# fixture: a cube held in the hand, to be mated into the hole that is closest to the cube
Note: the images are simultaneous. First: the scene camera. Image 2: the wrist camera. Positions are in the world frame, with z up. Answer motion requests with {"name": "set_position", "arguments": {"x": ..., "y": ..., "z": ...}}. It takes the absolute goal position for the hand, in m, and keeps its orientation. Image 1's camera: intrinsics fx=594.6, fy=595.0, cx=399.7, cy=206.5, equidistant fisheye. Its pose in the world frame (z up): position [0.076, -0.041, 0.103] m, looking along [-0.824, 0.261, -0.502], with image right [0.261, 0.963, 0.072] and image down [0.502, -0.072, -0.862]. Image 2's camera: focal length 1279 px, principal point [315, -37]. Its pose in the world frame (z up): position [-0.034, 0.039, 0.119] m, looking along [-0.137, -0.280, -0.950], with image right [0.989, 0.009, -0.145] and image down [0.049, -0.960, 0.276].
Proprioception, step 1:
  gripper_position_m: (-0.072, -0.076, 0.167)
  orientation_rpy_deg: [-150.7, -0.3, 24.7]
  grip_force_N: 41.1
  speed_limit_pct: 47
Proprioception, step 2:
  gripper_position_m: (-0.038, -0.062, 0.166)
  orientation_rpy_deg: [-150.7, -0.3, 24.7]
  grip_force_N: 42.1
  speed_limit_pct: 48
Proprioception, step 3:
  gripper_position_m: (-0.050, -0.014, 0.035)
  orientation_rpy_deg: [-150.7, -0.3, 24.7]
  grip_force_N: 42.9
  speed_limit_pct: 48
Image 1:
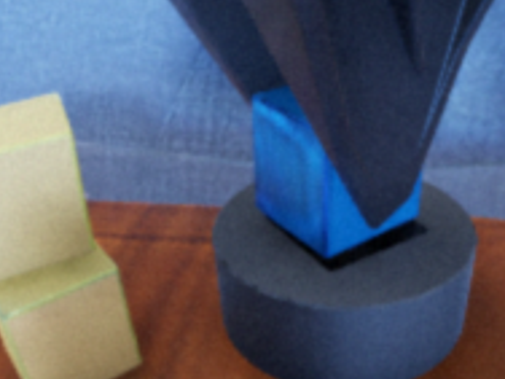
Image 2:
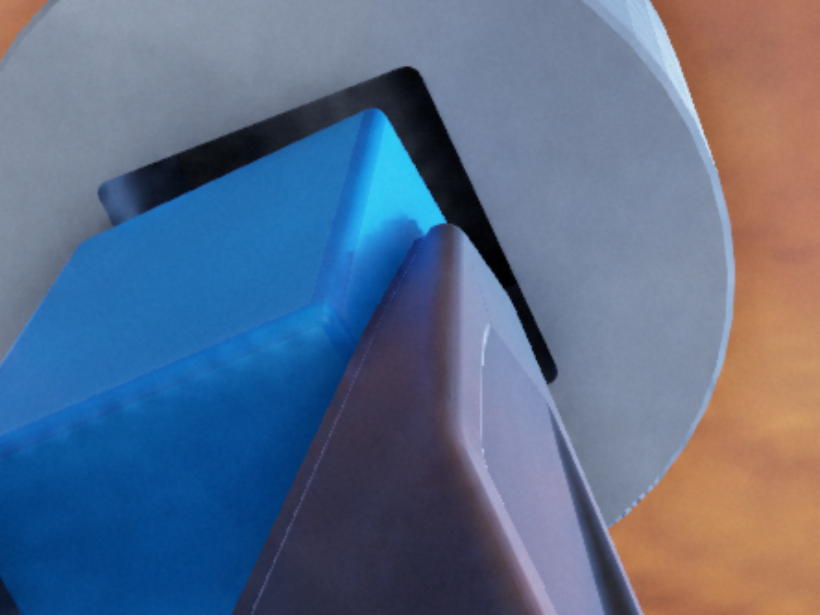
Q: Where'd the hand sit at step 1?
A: (-0.072, -0.076, 0.167)
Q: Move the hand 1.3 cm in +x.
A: {"name": "set_position", "arguments": {"x": -0.037, "y": -0.014, "z": 0.035}}
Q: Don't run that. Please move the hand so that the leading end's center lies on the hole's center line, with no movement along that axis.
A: {"name": "set_position", "arguments": {"x": -0.049, "y": -0.012, "z": 0.035}}
